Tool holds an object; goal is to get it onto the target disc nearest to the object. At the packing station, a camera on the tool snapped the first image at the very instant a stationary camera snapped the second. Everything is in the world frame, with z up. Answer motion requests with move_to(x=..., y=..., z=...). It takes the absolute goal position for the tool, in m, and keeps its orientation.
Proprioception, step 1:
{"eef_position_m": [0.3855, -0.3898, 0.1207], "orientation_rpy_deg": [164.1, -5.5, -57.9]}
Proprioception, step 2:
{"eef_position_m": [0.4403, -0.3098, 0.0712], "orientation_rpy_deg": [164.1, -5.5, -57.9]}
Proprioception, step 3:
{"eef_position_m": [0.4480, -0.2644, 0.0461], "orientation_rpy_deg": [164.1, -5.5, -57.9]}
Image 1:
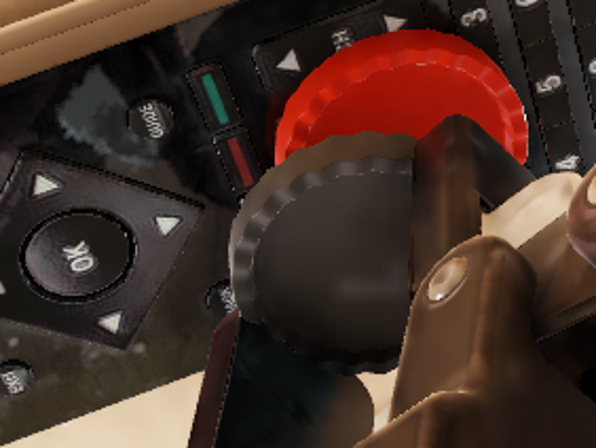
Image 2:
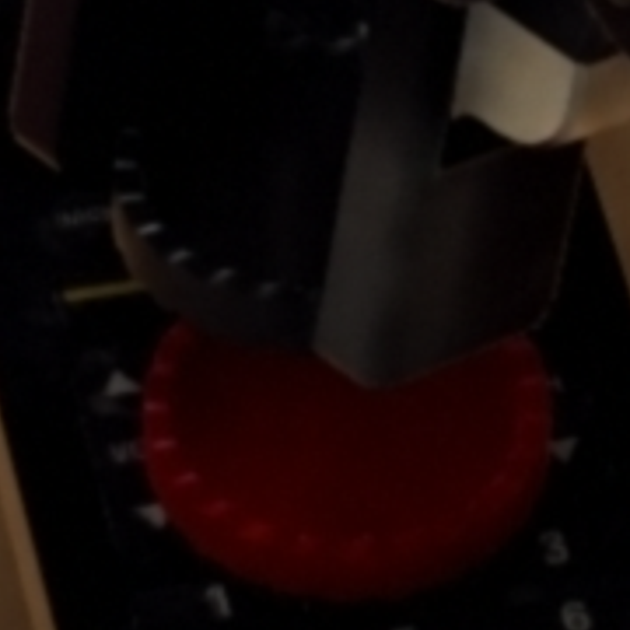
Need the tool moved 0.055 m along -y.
move_to(x=0.4480, y=-0.3194, z=0.0461)

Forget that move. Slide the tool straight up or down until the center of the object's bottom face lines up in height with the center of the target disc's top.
move_to(x=0.4480, y=-0.2644, z=0.0347)
